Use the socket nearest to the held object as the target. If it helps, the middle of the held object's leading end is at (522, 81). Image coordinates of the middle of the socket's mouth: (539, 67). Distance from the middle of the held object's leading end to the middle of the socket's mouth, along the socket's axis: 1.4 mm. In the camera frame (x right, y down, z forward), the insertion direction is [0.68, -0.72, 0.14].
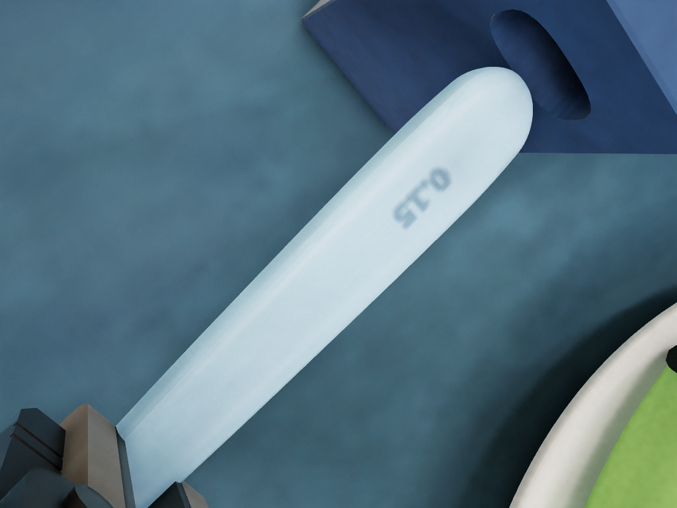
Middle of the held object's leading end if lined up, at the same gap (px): (533, 74)
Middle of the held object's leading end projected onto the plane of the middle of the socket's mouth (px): (529, 74)

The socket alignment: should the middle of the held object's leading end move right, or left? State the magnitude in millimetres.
0 mm

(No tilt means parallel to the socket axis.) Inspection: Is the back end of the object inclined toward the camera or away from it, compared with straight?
The back end is inclined 6.6° away from the camera.

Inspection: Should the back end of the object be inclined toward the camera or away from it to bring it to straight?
The back end should be inclined 6.6° toward the camera.

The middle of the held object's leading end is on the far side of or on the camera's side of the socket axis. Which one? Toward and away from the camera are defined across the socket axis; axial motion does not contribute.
Far side

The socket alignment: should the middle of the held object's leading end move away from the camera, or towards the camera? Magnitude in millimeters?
Towards, 3 mm

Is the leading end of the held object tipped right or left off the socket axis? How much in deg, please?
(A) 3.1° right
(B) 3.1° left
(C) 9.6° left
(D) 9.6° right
A
